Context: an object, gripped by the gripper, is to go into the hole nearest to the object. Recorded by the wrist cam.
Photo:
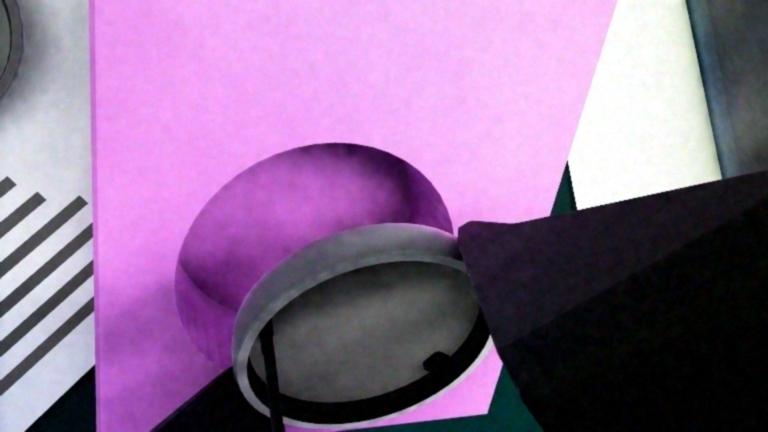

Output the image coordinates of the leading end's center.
(362, 312)

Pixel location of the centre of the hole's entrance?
(324, 277)

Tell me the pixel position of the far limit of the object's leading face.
(394, 373)

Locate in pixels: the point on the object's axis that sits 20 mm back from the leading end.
(392, 406)

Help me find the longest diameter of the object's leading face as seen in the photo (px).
252 px

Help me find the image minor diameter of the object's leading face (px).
158 px

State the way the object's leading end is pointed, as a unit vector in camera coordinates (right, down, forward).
[-0.26, -0.64, 0.72]

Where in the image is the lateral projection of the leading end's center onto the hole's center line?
(334, 299)

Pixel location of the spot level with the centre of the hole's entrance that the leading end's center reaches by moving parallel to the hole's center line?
(351, 290)

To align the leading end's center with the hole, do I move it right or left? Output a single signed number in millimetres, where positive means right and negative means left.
-4

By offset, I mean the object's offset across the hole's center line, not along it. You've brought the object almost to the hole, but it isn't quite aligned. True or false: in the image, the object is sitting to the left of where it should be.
False

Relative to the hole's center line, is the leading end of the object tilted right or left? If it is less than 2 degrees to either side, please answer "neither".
Right

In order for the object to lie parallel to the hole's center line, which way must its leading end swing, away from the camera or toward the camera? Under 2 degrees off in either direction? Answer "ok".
Away

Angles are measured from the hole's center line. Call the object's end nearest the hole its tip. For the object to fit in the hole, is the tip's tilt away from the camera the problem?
No

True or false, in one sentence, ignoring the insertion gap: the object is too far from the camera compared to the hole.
True, it is too far from the camera.
